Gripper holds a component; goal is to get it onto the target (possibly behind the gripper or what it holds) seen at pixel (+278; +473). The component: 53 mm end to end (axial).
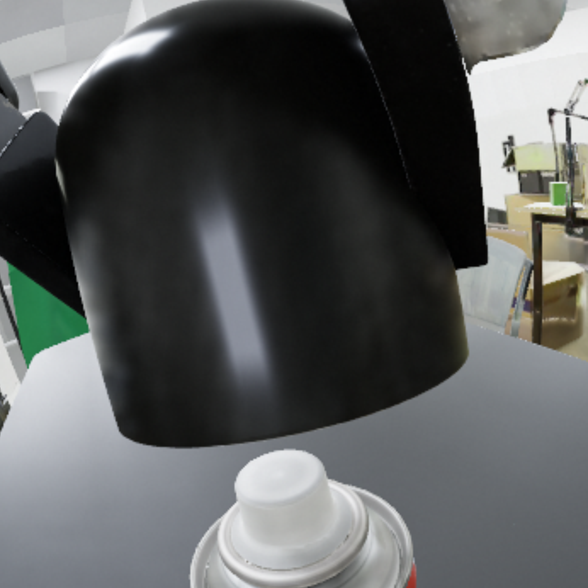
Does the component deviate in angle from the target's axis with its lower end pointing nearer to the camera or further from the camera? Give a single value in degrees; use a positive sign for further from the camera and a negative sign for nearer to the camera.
-11.1
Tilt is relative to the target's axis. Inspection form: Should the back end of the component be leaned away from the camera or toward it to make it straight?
The back end should be leaned 11.1° toward the camera.
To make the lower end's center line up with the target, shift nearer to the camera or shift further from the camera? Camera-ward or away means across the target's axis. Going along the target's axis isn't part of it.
Further
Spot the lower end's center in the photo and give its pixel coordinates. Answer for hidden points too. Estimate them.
(290, 374)
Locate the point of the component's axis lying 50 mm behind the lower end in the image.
(215, 64)
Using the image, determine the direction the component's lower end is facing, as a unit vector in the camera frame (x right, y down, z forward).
[0.23, 0.94, 0.25]
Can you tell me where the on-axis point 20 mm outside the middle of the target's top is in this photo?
(255, 379)
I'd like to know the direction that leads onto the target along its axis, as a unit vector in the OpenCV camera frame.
[0.21, 0.88, 0.43]
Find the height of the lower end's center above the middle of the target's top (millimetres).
23.1 mm
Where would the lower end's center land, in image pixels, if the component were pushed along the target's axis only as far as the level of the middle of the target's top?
(314, 493)
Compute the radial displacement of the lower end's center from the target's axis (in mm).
10.1 mm
